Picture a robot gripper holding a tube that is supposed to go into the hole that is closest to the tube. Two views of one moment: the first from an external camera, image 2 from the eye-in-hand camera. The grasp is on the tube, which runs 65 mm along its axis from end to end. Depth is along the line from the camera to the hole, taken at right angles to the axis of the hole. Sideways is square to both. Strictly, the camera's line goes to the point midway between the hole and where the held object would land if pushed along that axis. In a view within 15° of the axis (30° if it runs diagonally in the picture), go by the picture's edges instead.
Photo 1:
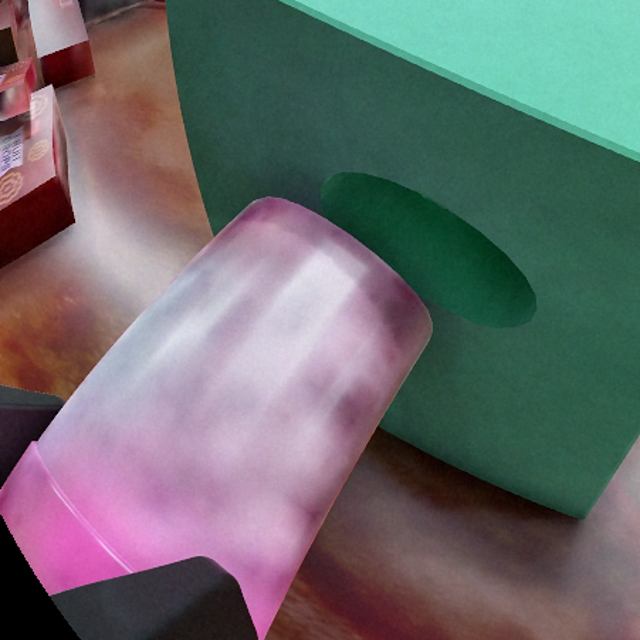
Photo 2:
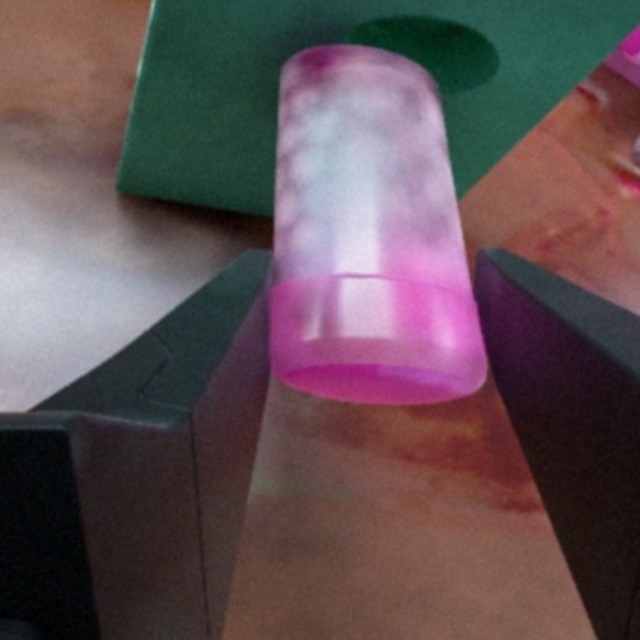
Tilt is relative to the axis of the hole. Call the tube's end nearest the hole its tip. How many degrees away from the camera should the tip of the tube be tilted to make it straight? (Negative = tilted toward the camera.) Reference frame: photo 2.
2°

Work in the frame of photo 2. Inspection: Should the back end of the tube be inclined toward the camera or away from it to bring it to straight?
The back end should be inclined 2° toward the camera.

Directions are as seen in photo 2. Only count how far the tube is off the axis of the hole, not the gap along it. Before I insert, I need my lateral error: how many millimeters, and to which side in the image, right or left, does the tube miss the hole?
13 mm, left

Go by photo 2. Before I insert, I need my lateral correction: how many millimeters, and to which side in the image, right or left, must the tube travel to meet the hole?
13 mm, right

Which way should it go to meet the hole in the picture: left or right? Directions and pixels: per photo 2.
Right
